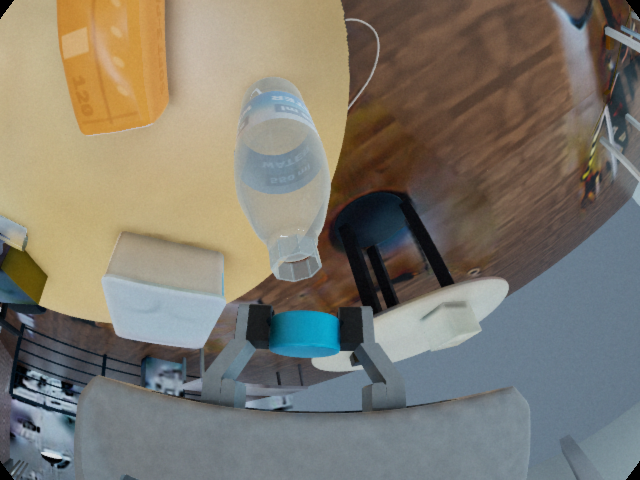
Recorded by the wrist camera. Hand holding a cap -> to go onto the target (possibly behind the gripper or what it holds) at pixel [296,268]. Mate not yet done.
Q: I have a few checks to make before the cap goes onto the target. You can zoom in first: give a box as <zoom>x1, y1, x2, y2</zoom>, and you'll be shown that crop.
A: <zoom>220, 190, 390, 360</zoom>
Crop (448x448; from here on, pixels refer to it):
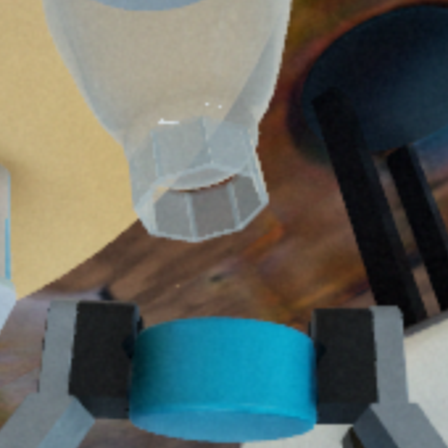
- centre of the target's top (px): [202, 205]
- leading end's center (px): [224, 343]
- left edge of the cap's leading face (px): [135, 341]
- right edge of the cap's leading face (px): [315, 344]
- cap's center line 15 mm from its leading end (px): [222, 428]
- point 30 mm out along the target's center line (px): [229, 354]
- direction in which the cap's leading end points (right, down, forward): [0.01, -0.83, 0.56]
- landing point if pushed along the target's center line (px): [201, 218]
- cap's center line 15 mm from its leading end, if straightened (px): [240, 425]
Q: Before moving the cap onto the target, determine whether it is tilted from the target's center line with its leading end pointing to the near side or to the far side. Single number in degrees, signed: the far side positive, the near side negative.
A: -5
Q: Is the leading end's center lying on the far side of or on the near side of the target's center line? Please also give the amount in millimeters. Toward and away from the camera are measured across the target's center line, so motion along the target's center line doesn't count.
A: far side, 4 mm
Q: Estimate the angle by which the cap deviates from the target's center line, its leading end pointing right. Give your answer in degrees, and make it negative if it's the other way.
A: 12
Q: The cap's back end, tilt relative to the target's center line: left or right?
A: left
